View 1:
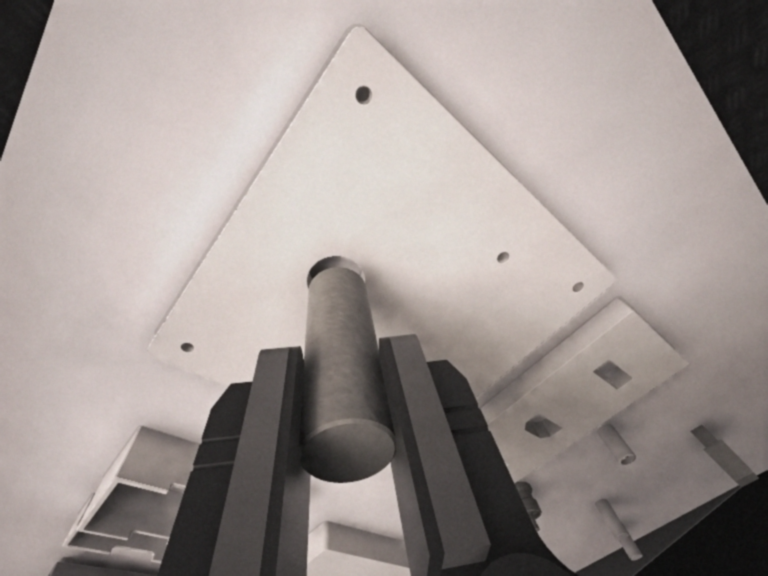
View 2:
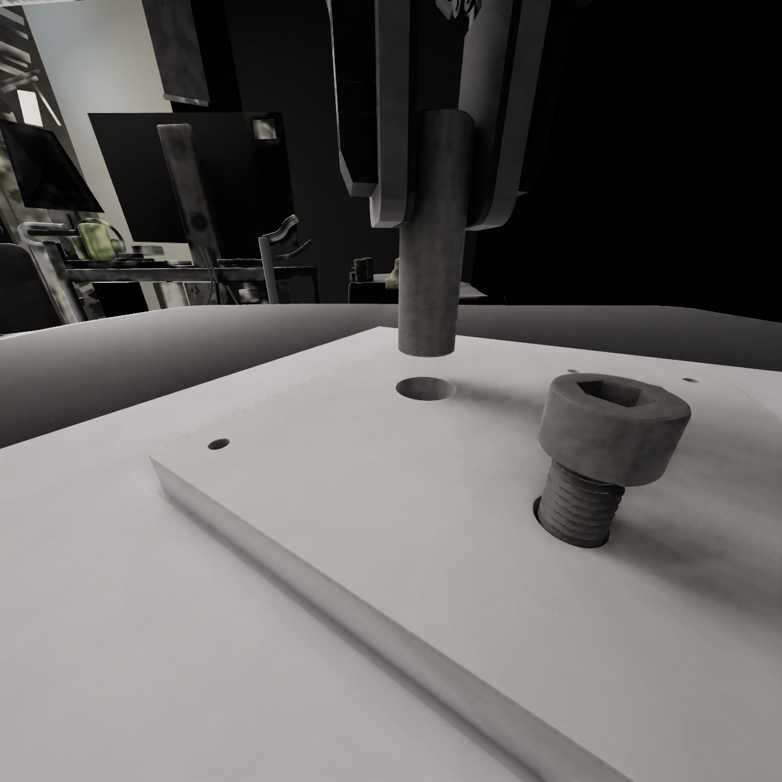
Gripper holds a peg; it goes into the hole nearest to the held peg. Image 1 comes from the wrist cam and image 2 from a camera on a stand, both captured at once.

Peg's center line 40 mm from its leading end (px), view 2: (435, 176)

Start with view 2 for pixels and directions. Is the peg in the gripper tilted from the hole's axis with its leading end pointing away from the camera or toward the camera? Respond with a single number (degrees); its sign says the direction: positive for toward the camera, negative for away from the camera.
1
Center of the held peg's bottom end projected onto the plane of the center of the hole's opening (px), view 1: (337, 273)
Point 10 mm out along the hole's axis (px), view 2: (427, 353)
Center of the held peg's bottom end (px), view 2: (425, 350)
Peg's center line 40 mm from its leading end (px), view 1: (345, 409)

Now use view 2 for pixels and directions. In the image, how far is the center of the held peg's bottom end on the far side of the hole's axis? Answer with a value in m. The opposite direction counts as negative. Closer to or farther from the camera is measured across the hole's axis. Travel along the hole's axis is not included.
0.0029
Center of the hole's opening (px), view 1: (336, 282)
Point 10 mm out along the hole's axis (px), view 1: (336, 300)
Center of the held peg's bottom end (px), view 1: (337, 292)
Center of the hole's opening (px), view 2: (425, 387)
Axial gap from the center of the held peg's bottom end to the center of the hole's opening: 0.0101 m
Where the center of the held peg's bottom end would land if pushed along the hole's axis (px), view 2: (424, 383)

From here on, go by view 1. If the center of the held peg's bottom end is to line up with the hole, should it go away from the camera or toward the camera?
Away

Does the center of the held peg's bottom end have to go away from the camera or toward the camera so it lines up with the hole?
Away
